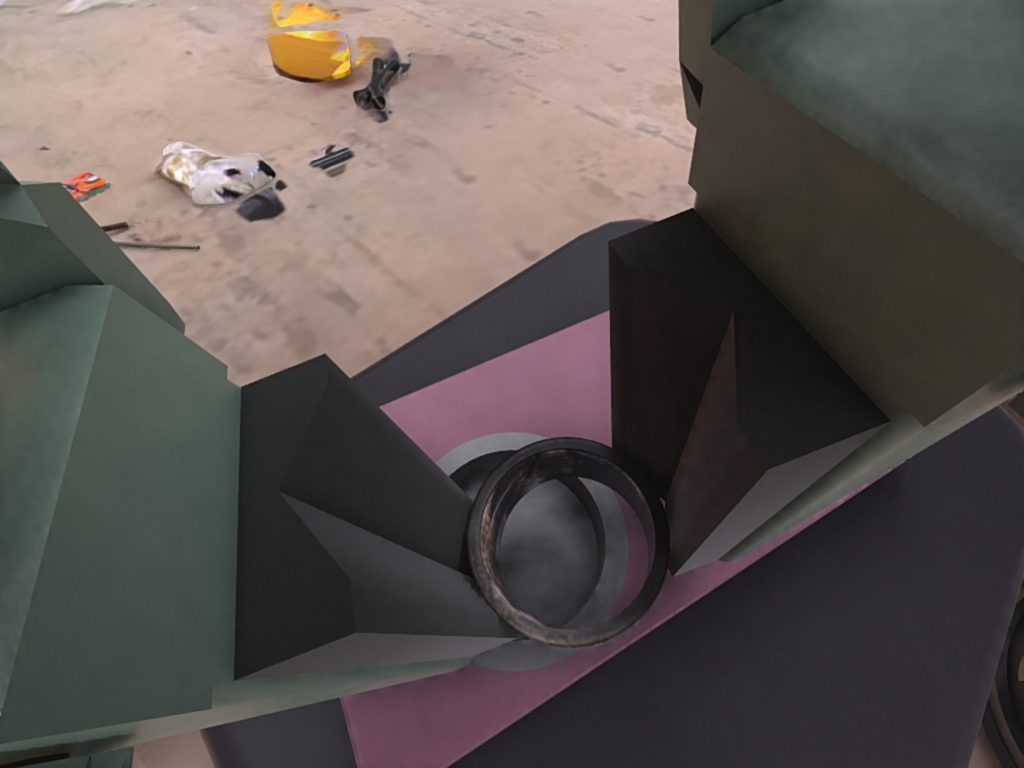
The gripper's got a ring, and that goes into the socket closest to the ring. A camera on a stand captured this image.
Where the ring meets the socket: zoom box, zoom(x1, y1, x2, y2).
zoom(290, 288, 770, 768)
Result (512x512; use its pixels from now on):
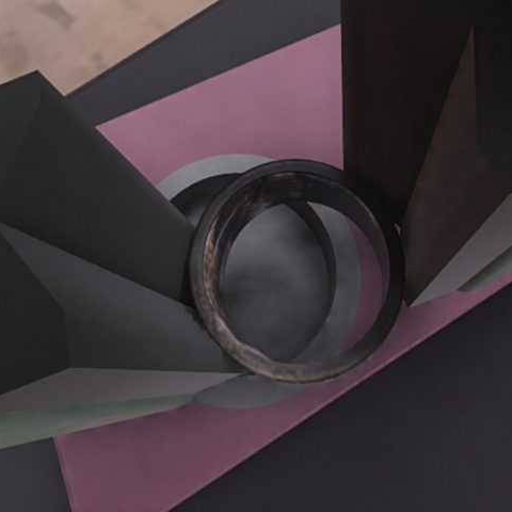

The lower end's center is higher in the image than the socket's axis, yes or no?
No

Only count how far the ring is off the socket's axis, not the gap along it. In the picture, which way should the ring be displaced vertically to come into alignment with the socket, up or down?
Up

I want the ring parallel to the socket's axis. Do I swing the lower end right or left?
Left

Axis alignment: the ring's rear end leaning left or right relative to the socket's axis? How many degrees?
Left, 11°

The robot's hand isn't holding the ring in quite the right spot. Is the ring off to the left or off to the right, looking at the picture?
It's off to the right.

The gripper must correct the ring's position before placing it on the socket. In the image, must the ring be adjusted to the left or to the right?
To the left

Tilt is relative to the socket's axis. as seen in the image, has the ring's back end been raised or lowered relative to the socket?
it's been lowered.

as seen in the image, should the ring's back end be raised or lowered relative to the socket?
it should be raised.

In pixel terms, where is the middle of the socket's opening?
(237, 262)

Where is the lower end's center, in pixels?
(300, 277)

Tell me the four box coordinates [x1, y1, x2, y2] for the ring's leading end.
[211, 190, 396, 384]

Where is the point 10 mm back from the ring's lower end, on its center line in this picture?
(295, 264)

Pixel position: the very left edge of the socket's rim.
(139, 262)

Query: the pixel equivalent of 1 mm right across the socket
5.8

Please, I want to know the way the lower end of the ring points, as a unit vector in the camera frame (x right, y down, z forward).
[0.20, 0.50, 0.85]

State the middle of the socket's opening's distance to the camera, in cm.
8.5 cm

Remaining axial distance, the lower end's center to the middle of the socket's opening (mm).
Can't tell exactly when looking along the axis: probably 0 to 5 mm. A side view would help.

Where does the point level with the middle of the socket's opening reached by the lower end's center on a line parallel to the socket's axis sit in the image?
(298, 282)

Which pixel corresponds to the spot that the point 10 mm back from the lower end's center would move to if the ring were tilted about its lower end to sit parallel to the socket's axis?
(308, 260)

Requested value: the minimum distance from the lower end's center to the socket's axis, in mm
10.6 mm
